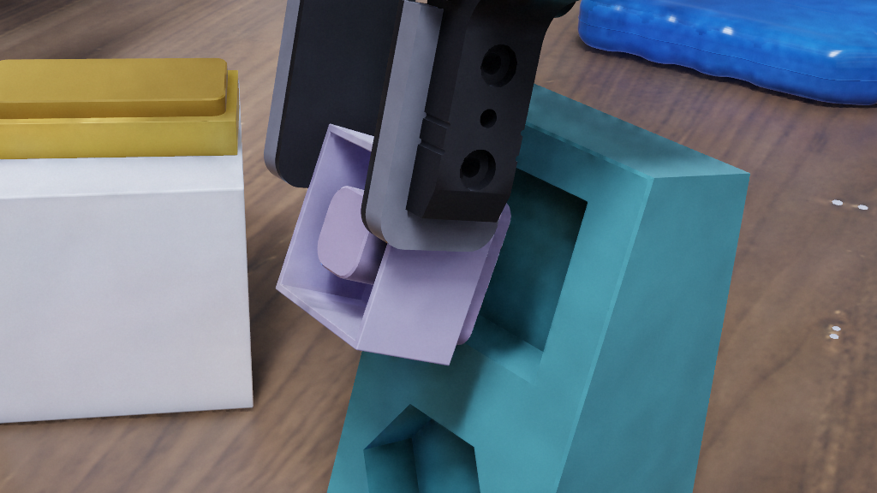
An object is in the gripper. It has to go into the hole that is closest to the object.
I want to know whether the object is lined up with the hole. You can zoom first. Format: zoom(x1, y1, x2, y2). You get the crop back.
zoom(320, 30, 760, 470)
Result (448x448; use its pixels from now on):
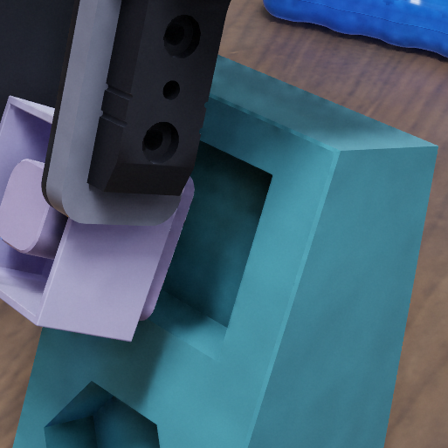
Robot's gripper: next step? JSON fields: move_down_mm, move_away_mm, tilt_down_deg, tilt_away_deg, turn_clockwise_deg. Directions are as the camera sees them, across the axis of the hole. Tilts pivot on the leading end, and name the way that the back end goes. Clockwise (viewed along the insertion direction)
{"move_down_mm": 0.6, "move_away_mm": -2.4, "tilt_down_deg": 16, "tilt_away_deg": -10, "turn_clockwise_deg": 5}
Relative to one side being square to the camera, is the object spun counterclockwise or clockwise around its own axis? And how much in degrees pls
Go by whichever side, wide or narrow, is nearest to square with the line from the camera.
Clockwise, 9.6°
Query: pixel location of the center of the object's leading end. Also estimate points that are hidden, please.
[133, 230]
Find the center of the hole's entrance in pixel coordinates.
[170, 230]
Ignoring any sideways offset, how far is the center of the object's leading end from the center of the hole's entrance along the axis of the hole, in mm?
7 mm
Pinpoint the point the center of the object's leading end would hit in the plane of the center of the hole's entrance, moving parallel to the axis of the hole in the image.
[160, 228]
